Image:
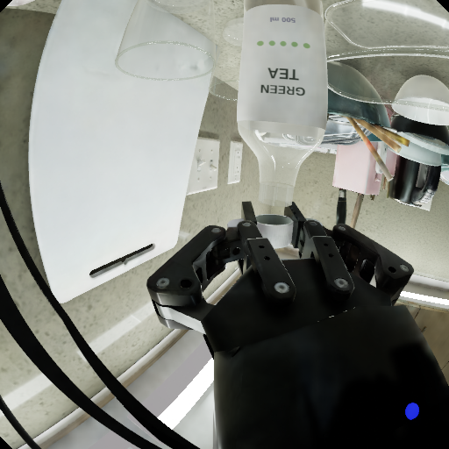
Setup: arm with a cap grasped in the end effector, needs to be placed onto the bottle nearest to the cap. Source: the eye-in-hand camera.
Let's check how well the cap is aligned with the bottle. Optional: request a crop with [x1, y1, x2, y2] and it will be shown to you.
[210, 180, 310, 280]
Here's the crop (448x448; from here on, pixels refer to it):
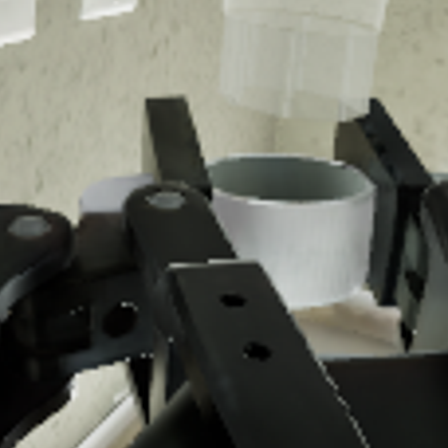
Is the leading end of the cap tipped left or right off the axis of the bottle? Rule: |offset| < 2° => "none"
left
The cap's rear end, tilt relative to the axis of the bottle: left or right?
right
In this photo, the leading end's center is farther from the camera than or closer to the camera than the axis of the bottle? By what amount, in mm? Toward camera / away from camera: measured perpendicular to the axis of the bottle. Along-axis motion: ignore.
Hard to tell from this view: probably between 10.0 mm closer and 4.0 mm farther. A closer look or another angle would help.
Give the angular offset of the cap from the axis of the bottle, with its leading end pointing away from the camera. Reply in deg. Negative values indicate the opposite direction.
0
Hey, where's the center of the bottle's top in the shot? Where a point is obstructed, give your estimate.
(292,102)
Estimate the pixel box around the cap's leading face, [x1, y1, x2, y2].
[189, 152, 375, 206]
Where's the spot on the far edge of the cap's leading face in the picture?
(286,153)
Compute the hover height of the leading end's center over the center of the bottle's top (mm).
11.1 mm
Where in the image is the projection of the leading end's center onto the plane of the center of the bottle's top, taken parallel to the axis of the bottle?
(291,110)
